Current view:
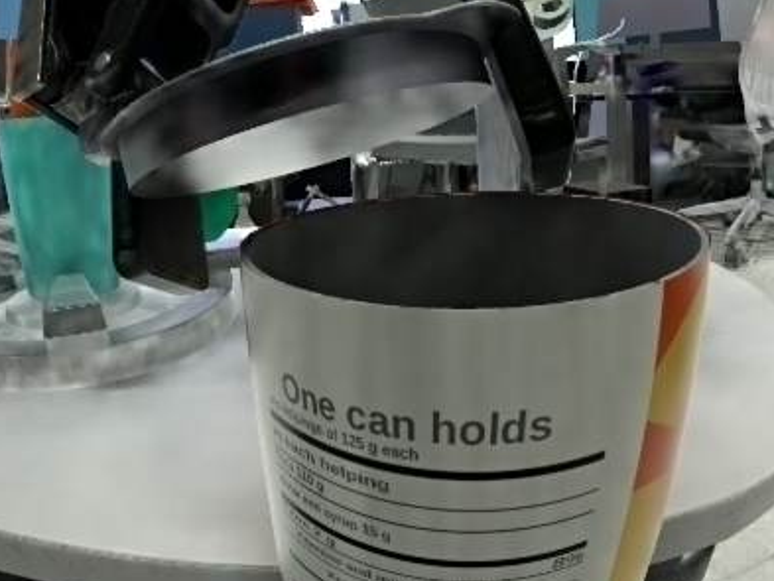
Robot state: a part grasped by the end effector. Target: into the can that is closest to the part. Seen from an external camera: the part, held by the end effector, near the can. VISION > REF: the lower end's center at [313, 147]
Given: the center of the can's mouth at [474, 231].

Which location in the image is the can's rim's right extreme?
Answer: [674, 216]
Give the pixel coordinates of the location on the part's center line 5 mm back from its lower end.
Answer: [305, 118]
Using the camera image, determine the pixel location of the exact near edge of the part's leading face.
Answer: [267, 123]
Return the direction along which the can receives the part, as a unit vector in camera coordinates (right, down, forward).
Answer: [0.06, 0.99, 0.09]
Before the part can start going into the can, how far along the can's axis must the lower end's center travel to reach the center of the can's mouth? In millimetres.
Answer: 11.8 mm
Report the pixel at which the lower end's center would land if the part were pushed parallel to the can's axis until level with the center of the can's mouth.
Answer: [318, 219]
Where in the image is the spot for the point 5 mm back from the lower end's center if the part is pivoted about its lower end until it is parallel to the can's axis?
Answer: [311, 116]
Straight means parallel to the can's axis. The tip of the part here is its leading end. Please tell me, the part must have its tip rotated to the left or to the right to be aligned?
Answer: To the left.
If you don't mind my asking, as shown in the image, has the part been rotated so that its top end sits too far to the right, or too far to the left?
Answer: Its top end sits 14° too far to the left.
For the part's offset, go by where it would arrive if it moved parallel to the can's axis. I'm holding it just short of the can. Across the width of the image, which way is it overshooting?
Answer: To the left.
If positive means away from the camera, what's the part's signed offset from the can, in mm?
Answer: +15.0 mm
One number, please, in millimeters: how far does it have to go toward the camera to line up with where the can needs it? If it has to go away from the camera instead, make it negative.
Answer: +15.0 mm
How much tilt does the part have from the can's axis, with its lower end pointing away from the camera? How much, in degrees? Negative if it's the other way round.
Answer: -9
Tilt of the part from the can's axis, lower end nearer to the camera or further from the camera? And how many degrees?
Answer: 9 degrees nearer
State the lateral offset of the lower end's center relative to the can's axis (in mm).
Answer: 27.7
